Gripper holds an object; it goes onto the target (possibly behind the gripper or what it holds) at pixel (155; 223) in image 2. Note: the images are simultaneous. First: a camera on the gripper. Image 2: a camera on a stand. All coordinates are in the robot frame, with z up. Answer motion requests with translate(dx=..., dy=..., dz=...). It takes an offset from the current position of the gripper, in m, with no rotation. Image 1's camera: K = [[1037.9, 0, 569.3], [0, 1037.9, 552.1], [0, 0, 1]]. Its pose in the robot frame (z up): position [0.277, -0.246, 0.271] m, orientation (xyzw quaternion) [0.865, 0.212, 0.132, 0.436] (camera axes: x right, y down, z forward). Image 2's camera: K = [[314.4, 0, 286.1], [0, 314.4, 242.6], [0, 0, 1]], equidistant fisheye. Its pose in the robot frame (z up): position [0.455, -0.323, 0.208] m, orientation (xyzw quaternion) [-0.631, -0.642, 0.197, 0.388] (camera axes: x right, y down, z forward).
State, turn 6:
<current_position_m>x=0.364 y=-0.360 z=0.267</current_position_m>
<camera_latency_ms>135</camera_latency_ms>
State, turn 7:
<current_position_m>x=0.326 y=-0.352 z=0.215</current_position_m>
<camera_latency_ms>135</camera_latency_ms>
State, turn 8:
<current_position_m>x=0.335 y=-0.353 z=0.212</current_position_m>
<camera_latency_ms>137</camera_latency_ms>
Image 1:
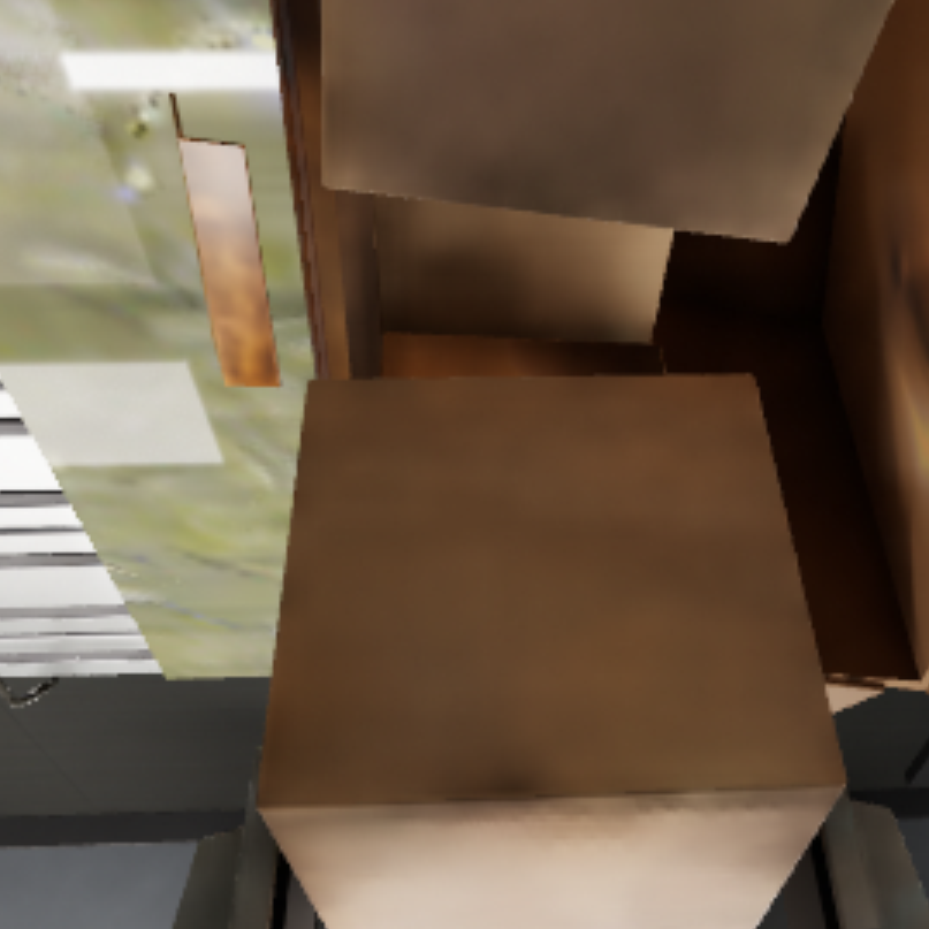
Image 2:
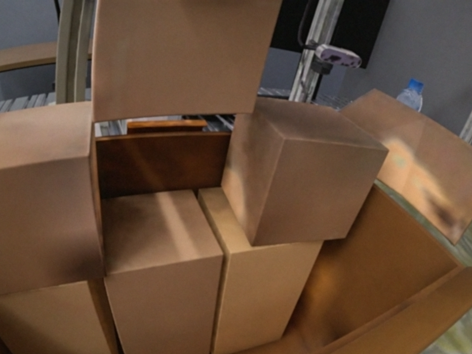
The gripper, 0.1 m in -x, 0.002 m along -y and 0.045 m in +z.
translate(dx=-0.100, dy=-0.002, dz=0.045)
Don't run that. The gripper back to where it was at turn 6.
translate(dx=0.029, dy=-0.007, dz=0.055)
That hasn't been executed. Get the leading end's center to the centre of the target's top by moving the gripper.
translate(dx=0.000, dy=0.000, dz=-0.066)
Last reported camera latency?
137 ms
